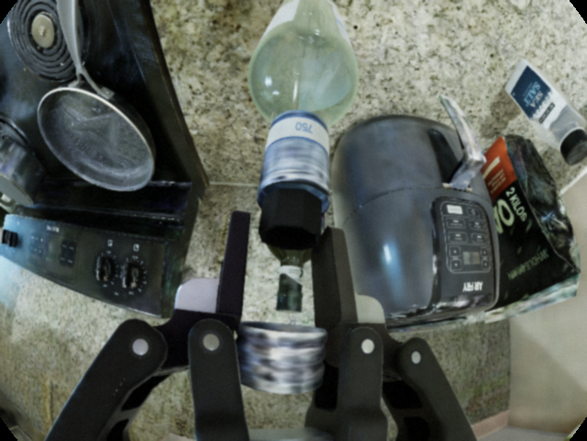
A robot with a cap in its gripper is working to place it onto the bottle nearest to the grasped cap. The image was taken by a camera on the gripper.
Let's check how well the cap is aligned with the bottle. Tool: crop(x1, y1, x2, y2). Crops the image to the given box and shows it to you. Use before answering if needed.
crop(100, 161, 380, 441)
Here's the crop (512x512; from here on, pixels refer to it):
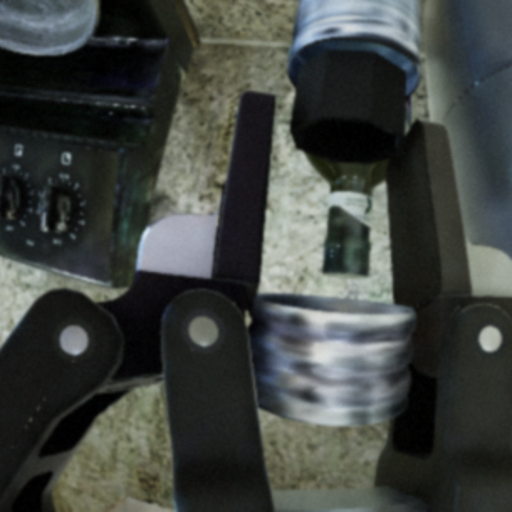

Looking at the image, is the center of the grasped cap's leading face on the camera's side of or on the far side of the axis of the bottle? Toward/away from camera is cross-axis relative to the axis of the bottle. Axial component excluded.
camera's side

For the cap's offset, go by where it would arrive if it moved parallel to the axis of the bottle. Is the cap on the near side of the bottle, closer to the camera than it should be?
Yes

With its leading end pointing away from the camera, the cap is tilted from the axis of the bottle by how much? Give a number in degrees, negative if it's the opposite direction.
-8

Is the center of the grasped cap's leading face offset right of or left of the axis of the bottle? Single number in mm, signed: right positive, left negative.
-0.3
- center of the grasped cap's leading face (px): (333, 303)
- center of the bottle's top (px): (348, 142)
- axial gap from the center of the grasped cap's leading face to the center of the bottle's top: 32.1 mm
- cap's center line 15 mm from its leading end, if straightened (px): (326, 385)
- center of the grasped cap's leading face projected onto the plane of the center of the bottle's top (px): (346, 139)
